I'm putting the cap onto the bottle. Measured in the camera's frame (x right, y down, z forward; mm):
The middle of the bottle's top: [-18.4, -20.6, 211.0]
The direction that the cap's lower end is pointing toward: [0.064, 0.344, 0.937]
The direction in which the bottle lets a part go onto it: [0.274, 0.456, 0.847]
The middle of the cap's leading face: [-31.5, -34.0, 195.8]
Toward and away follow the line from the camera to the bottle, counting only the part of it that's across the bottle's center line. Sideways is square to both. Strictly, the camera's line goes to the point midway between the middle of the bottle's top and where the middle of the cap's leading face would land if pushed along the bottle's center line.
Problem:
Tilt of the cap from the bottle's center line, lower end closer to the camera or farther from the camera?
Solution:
Farther

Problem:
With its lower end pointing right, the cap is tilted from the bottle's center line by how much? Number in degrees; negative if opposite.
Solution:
-6

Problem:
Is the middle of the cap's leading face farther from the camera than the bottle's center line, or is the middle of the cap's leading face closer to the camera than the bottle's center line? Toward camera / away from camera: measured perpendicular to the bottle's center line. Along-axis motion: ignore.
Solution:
Farther

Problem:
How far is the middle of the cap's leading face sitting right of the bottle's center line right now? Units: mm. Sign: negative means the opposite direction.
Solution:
-4.0
